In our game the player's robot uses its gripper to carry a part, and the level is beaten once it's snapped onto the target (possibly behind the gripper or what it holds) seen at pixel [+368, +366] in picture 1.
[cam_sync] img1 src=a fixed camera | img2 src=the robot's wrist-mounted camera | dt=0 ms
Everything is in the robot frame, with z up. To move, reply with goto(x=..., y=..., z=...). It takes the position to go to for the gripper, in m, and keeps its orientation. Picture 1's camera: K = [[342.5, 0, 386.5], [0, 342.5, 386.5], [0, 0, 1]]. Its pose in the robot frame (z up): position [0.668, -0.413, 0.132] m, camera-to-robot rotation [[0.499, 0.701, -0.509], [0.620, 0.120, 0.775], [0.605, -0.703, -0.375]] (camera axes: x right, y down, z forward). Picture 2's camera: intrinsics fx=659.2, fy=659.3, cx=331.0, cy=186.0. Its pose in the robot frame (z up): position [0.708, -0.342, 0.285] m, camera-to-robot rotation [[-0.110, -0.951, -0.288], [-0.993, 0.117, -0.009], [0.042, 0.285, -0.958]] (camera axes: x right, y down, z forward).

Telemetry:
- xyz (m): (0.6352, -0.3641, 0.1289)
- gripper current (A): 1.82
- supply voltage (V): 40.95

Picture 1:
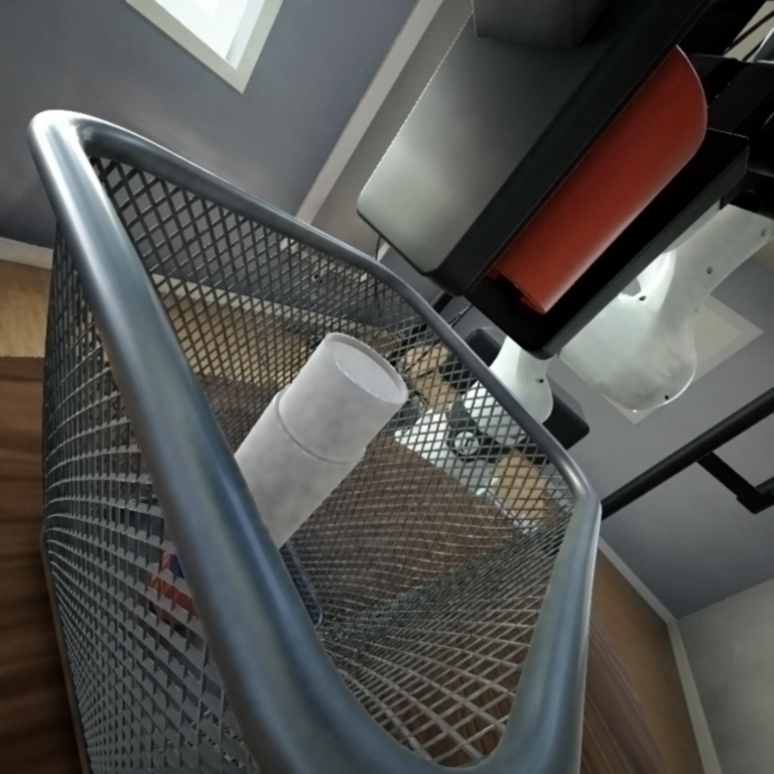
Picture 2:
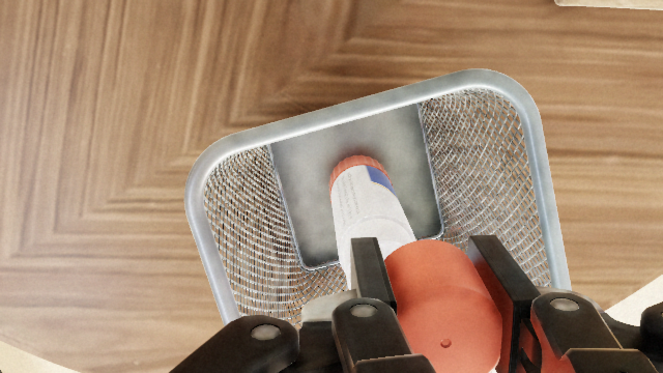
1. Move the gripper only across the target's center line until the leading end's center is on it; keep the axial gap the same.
goto(x=0.6256, y=-0.3567, z=0.1289)
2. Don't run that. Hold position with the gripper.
goto(x=0.6352, y=-0.3641, z=0.1289)
